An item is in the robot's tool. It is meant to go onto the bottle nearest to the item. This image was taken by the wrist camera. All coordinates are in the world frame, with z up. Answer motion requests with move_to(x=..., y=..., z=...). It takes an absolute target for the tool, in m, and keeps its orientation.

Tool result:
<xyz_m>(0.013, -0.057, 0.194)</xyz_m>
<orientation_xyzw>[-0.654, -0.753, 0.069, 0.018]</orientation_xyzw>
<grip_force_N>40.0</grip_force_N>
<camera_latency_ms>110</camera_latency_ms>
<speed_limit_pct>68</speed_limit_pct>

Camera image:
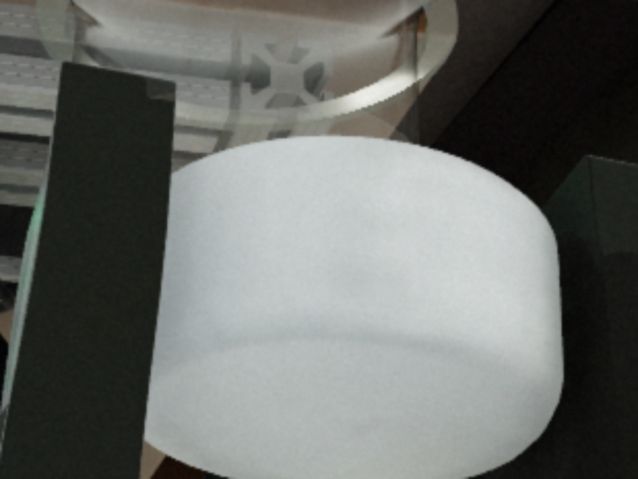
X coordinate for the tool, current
0.013 m

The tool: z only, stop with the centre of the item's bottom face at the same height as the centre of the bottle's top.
move_to(x=0.013, y=-0.057, z=0.191)
